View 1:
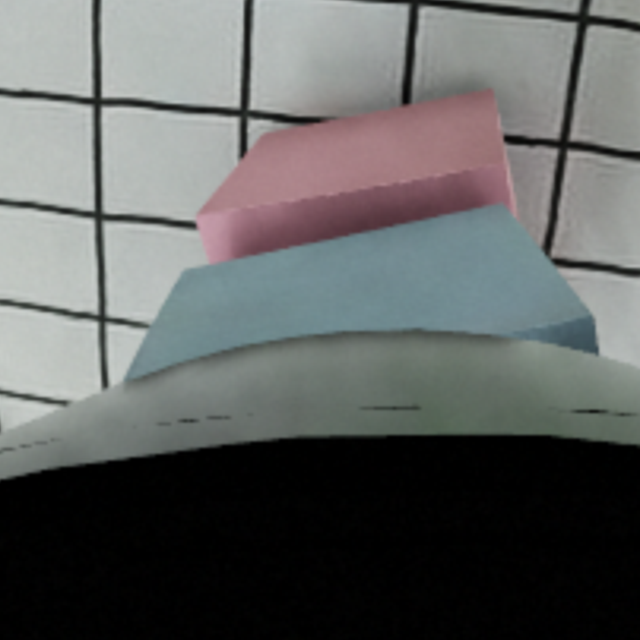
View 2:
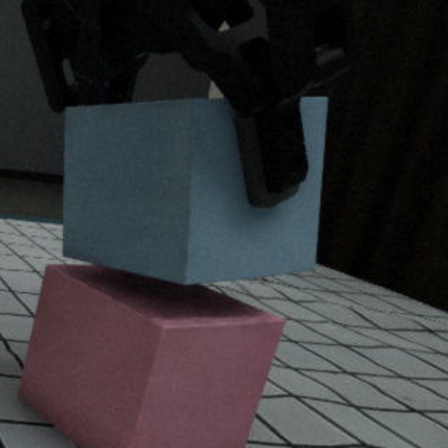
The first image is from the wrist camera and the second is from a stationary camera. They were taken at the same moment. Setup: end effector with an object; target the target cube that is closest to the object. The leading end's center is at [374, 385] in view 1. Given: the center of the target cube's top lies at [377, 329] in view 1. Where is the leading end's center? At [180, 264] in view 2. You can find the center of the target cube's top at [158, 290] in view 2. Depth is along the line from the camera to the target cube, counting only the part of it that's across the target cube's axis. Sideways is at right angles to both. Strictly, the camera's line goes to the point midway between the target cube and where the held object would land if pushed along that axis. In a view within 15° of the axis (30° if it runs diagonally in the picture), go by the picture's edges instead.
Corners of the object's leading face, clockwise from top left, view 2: [61, 258], [176, 245], [317, 270], [186, 288]
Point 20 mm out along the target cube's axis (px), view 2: [170, 247]

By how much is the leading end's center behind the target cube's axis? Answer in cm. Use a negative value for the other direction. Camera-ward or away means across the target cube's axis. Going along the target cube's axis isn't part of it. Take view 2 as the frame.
0.5

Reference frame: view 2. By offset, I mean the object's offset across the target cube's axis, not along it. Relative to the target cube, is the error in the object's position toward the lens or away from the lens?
Away from the lens

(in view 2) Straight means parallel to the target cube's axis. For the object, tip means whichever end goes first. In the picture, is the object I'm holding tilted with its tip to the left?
No

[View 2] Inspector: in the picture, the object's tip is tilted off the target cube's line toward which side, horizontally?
Right
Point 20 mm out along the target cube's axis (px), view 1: [369, 373]
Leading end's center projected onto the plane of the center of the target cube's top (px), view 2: [173, 290]
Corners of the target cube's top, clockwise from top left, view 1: [191, 216], [506, 161], [550, 429], [270, 464]
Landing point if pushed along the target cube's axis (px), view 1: [379, 356]
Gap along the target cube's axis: 1.3 cm

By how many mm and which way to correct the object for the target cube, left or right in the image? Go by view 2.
6 mm left

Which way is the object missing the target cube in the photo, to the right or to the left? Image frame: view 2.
It's missing it to the right.

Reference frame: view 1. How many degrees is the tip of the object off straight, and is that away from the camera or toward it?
9°, away from the camera

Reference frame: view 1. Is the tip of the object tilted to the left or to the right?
The tip is tilted to the left.

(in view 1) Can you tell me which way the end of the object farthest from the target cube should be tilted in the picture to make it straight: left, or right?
Left
